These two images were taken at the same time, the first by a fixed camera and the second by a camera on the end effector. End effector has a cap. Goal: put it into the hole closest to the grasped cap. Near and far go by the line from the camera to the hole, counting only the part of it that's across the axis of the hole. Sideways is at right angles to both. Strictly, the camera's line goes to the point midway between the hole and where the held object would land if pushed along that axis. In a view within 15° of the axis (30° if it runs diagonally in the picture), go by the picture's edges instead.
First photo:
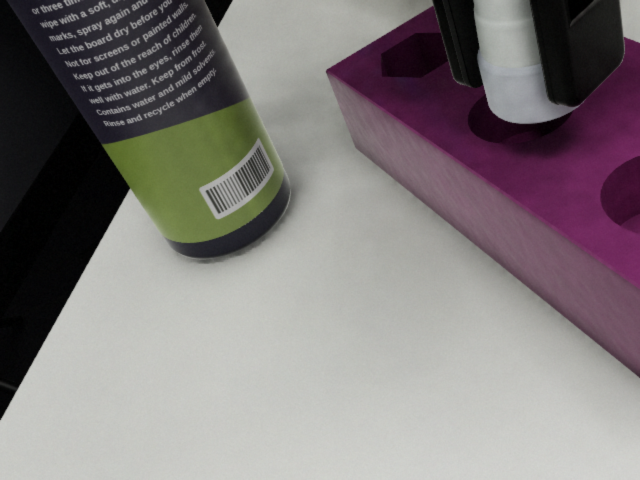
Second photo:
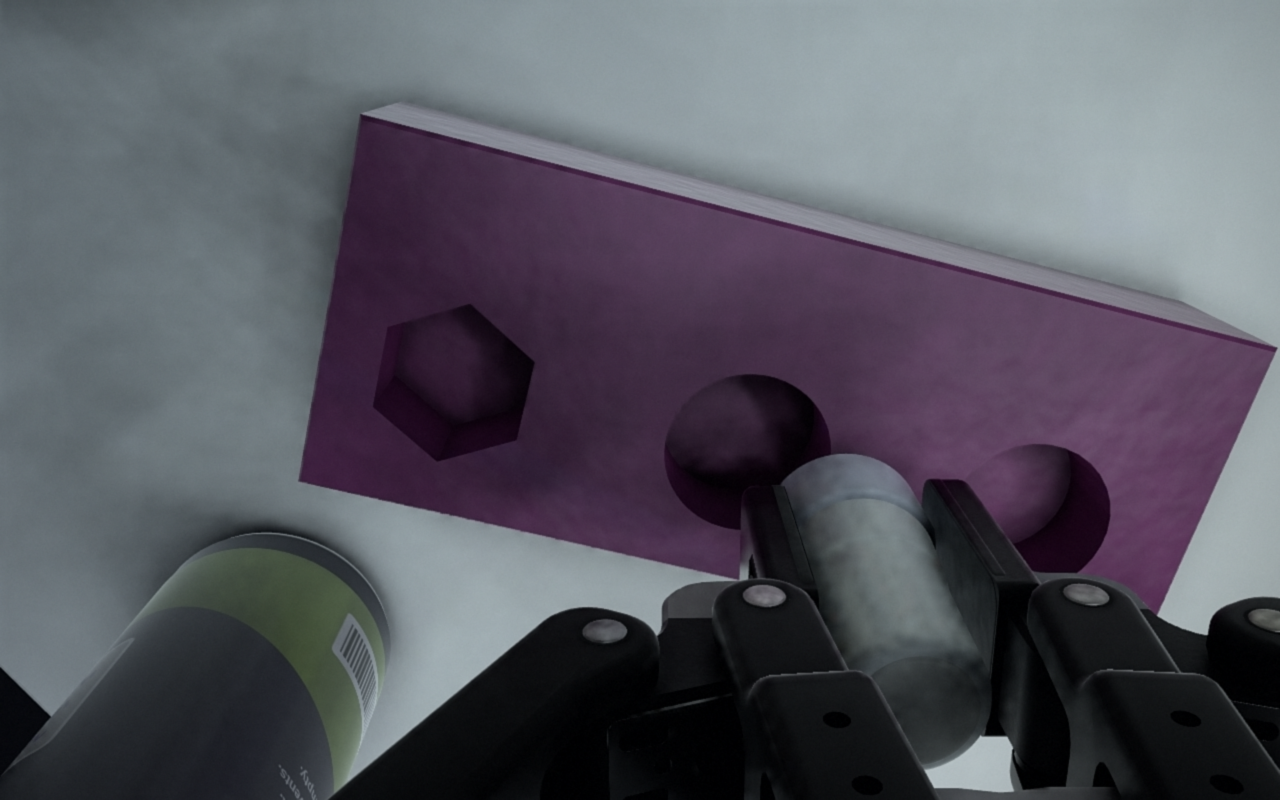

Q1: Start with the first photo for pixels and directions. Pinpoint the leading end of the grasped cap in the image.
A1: (539, 92)
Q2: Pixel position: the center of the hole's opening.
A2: (520, 110)
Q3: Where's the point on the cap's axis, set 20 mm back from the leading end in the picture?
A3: (525, 21)
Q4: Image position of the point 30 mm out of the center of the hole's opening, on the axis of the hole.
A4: (499, 12)
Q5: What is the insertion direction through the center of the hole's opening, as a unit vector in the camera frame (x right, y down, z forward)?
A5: [0.33, 0.70, 0.63]
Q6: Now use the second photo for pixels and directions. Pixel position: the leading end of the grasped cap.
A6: (840, 524)
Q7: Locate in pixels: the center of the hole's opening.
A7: (747, 453)
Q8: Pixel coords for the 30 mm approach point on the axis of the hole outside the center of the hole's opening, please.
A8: (768, 528)
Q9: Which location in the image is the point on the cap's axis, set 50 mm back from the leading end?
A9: (913, 705)
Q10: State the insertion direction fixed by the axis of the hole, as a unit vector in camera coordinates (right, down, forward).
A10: [-0.01, -0.31, 0.95]
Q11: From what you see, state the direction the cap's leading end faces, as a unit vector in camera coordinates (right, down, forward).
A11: [0.00, -0.32, 0.95]
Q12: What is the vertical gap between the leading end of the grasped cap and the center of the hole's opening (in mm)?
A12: 13.9 mm
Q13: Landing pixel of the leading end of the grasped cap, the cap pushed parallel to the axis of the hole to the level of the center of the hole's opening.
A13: (826, 490)
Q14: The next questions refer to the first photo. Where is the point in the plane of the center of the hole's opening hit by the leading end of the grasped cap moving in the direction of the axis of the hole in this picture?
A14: (547, 137)
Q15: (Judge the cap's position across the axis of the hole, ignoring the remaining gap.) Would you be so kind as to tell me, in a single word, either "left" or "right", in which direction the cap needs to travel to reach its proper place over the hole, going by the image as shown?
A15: left
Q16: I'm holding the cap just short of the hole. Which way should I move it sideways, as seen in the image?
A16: Left.
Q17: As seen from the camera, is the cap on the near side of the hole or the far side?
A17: near
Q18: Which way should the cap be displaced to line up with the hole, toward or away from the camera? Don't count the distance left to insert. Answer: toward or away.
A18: away
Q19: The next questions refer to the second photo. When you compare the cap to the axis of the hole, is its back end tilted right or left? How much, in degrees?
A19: left, 1 degree
